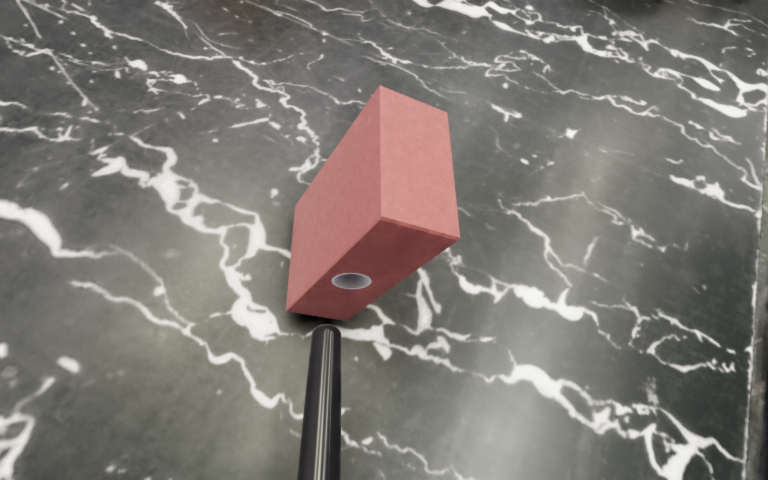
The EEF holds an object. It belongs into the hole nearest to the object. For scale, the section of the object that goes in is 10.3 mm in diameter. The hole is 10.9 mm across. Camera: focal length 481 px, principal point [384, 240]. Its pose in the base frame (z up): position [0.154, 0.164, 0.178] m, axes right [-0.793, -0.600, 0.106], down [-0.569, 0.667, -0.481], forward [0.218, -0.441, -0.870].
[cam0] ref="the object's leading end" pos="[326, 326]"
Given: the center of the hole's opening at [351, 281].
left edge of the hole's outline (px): [334, 280]
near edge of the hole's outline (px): [352, 274]
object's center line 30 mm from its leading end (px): [322, 428]
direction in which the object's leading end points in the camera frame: [-0.03, -0.81, 0.59]
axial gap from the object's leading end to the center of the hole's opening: 14.1 mm
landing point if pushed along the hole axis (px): [328, 283]
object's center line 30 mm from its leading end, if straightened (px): [322, 431]
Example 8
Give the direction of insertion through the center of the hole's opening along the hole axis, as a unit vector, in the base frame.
[0.61, -0.79, 0.00]
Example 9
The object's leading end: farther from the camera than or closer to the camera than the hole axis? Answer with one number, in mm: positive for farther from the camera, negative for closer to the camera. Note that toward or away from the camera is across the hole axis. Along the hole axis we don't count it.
2.1
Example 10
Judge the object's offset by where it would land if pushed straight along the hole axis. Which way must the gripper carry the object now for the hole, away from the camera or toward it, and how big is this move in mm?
Toward the camera, 2.1 mm.
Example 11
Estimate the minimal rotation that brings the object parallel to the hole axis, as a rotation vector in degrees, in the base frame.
[-6, -4, 0]
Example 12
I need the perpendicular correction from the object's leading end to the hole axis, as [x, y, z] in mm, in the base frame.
[-5.6, -4.4, 2.2]
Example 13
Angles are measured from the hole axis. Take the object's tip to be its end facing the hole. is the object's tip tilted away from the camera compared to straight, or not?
yes
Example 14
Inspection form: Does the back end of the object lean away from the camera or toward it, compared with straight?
The back end leans 7.2° toward the camera.
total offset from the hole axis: 7.4 mm
